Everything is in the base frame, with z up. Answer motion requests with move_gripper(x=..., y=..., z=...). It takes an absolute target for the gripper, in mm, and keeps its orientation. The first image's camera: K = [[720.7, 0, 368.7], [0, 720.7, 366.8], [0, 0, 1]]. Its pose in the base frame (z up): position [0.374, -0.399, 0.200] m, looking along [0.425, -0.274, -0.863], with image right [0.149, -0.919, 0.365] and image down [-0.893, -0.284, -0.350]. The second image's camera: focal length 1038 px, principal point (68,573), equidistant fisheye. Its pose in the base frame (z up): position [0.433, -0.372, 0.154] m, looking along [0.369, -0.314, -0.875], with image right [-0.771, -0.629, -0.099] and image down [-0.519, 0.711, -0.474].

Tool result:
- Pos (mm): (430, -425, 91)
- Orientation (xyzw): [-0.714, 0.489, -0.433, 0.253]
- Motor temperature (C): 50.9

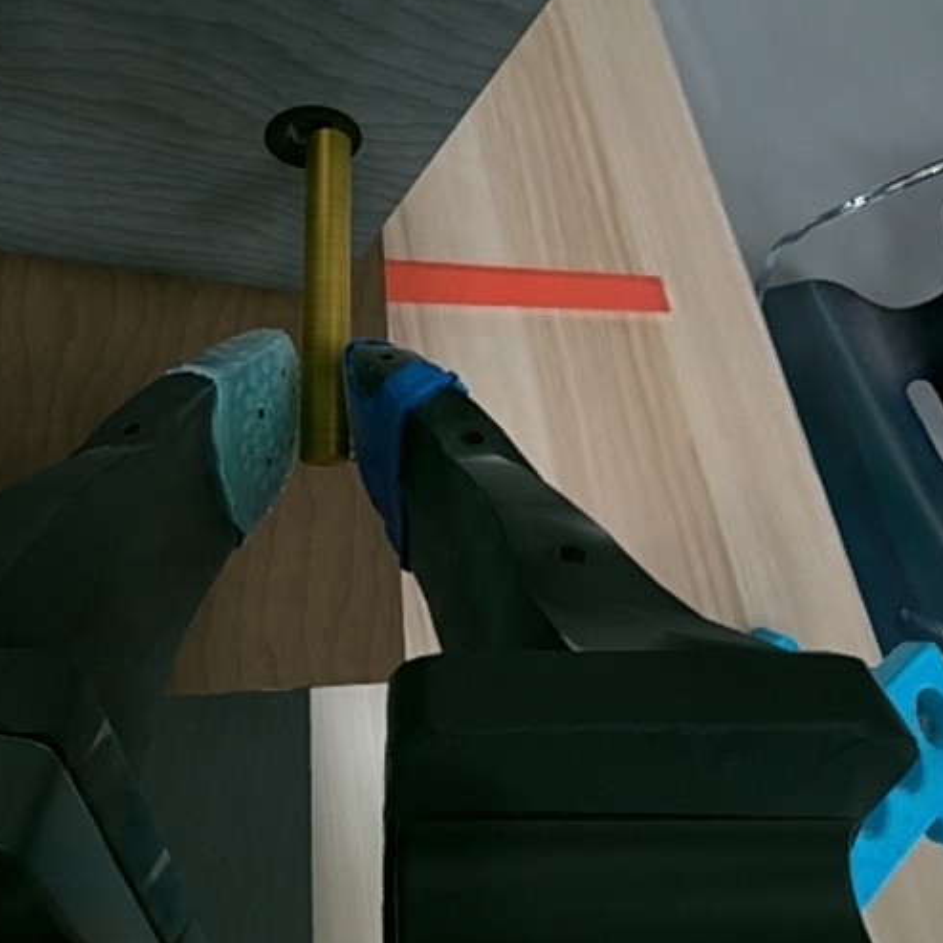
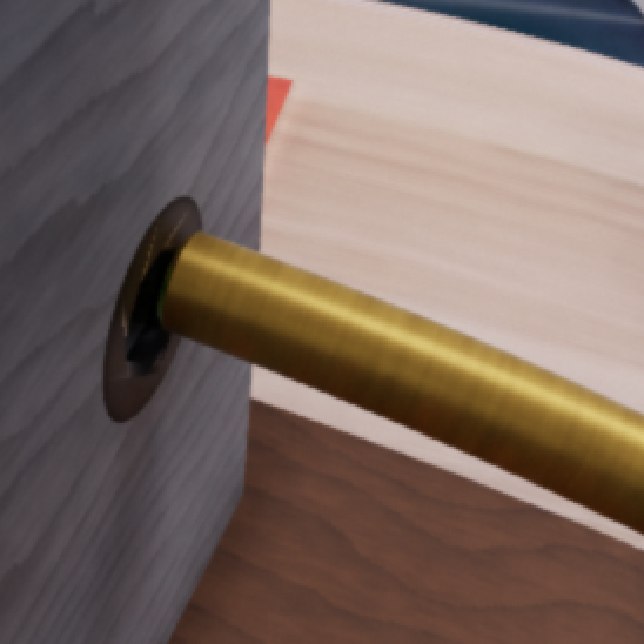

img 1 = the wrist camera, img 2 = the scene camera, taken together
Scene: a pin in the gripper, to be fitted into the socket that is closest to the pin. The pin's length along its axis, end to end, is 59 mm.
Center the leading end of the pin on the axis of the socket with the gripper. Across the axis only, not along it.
move_gripper(x=430, y=-423, z=89)
